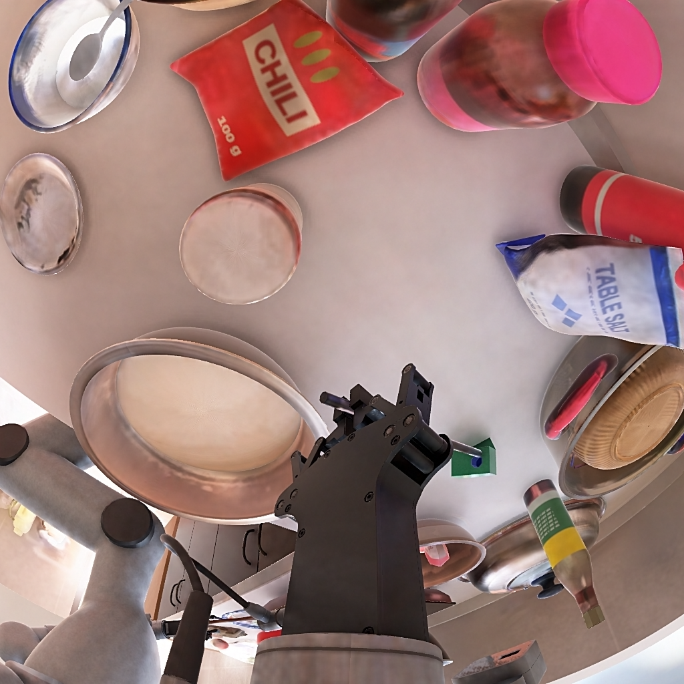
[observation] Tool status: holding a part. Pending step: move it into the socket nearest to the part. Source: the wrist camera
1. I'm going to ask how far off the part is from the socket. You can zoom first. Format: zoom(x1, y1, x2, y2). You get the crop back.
zoom(410, 410, 510, 510)
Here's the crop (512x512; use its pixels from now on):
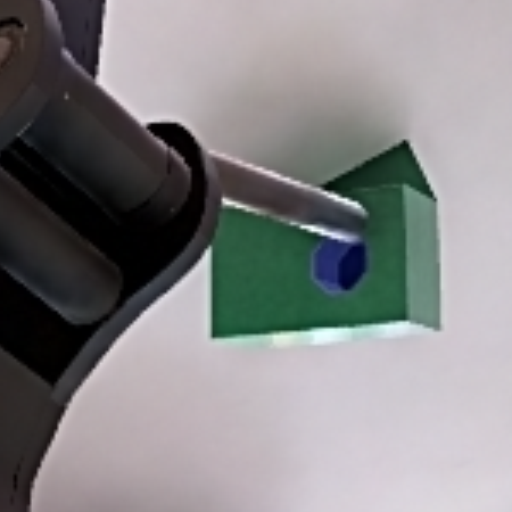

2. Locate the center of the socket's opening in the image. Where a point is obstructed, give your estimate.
[340, 261]

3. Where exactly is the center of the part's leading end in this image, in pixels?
[352, 222]

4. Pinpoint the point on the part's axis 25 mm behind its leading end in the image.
[313, 209]

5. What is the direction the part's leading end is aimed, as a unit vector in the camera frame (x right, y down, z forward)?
[0.64, 0.37, 0.67]

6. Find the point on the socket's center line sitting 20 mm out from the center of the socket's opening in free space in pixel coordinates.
[310, 250]

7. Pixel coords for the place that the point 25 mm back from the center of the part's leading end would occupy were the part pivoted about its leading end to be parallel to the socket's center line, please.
[314, 205]

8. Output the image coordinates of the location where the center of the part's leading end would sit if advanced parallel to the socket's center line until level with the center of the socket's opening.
[352, 222]

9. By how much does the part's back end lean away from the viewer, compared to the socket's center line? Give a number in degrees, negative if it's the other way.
0

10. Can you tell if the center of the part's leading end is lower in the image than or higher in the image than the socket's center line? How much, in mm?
8.8 mm higher

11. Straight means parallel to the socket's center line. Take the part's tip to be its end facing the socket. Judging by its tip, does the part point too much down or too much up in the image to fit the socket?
up
